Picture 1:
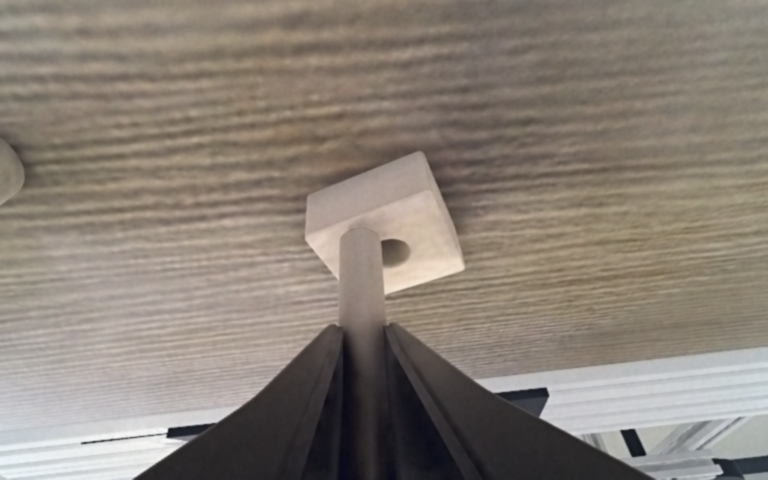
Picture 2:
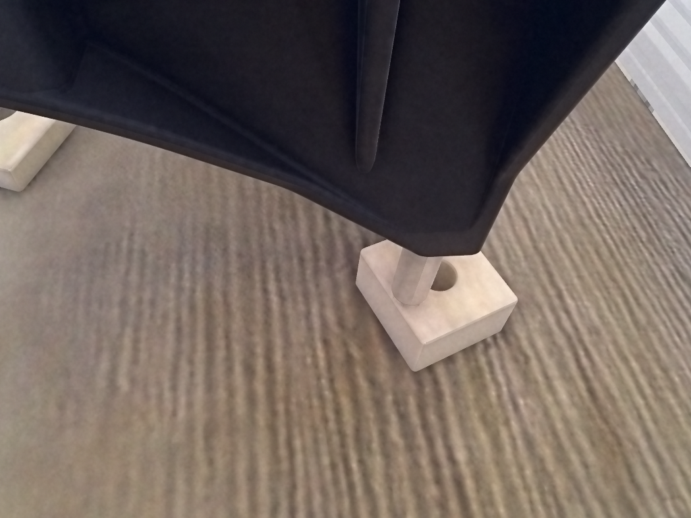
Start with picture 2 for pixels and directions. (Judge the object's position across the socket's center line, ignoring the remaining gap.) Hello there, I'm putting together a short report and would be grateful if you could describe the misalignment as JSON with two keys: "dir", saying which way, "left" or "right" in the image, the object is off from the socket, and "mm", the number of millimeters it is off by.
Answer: {"dir": "left", "mm": 5}
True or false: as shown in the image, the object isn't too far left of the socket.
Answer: False
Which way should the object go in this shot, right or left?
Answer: It should go right.
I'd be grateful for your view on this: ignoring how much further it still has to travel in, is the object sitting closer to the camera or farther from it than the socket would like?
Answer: closer
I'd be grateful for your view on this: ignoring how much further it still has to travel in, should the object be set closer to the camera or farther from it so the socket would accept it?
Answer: farther
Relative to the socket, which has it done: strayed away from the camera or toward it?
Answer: toward
